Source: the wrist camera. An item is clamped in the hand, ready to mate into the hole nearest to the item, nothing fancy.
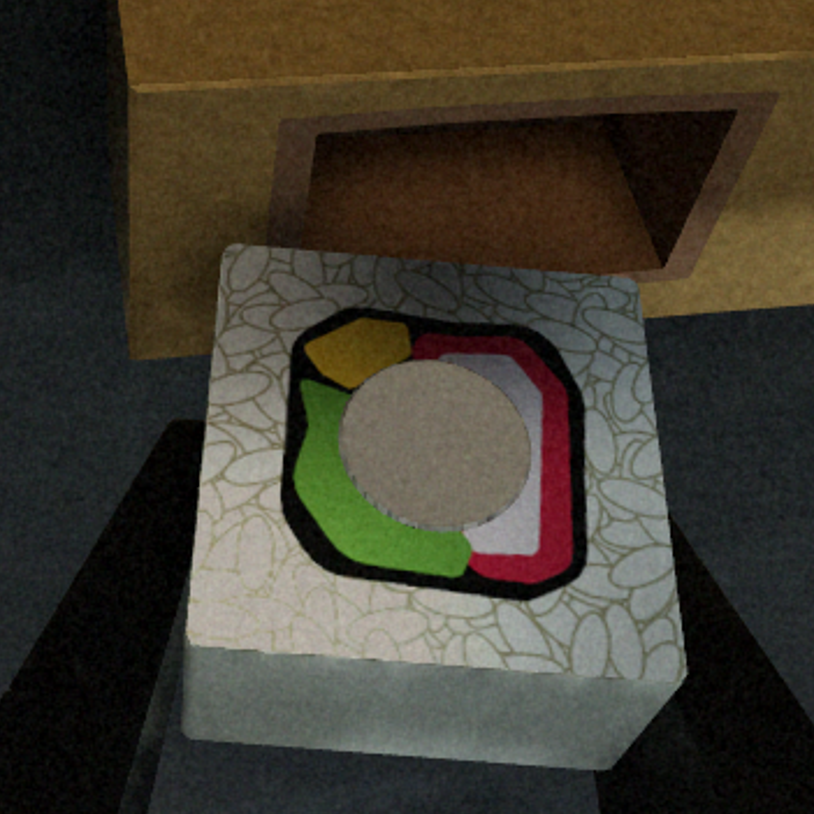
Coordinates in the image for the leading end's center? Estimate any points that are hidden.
(414, 325)

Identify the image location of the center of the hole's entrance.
(506, 207)

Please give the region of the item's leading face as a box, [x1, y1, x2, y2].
[215, 241, 639, 399]

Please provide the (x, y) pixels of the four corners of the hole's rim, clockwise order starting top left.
(317, 130), (740, 106), (662, 271), (292, 300)

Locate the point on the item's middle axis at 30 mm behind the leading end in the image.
(416, 625)

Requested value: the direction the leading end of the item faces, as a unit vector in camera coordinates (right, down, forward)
[0.05, -0.79, 0.61]

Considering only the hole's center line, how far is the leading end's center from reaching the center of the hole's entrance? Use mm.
10.3 mm

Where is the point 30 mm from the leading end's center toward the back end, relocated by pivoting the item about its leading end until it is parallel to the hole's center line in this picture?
(492, 618)

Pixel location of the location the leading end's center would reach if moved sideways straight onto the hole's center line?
(534, 289)

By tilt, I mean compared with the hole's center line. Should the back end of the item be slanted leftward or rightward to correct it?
It should be slanted rightward.

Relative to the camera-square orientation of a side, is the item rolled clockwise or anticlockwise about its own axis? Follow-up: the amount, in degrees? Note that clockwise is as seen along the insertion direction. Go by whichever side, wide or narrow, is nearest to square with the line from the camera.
Clockwise, 9°

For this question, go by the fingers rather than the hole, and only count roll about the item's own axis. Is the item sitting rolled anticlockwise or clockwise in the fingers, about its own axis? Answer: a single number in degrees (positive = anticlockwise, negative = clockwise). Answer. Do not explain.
0

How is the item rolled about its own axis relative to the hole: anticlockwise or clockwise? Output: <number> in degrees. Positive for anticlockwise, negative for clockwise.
1
